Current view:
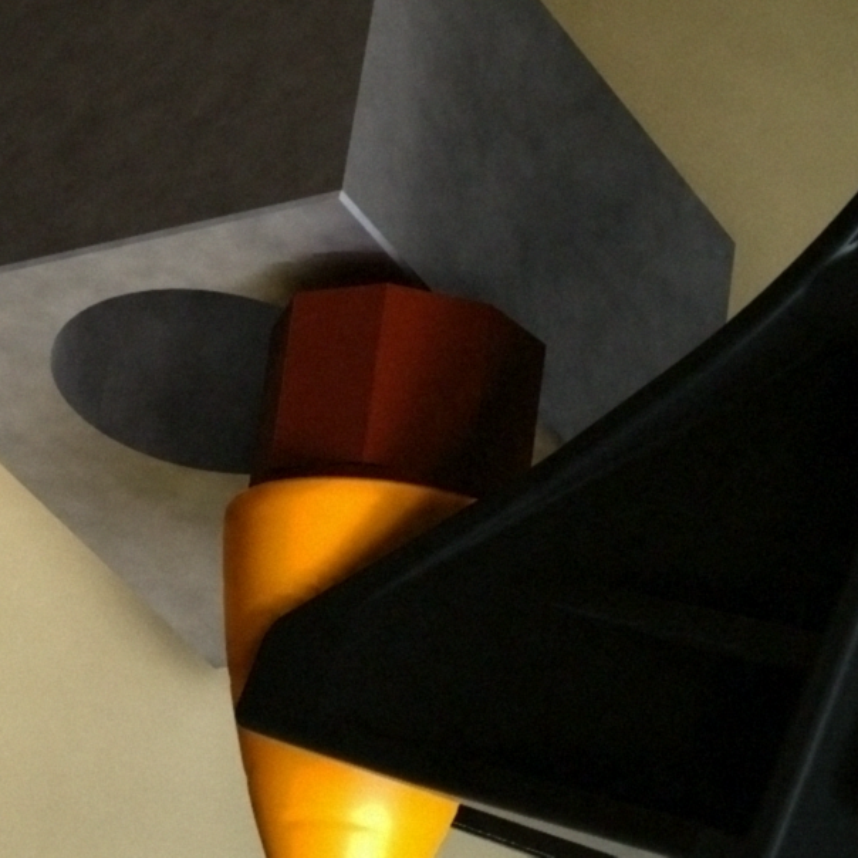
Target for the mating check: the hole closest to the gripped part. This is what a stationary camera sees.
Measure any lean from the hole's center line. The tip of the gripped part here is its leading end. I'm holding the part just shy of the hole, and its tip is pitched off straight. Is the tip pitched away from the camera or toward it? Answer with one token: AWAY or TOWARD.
TOWARD

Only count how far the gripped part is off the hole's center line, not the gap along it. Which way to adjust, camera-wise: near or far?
Far.

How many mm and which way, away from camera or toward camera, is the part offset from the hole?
23 mm toward the camera.

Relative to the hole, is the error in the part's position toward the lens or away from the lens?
Toward the lens

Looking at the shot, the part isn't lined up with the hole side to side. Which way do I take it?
Left

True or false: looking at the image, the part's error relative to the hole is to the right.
True

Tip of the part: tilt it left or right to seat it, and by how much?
Right by 2°

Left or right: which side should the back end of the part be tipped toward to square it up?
Left
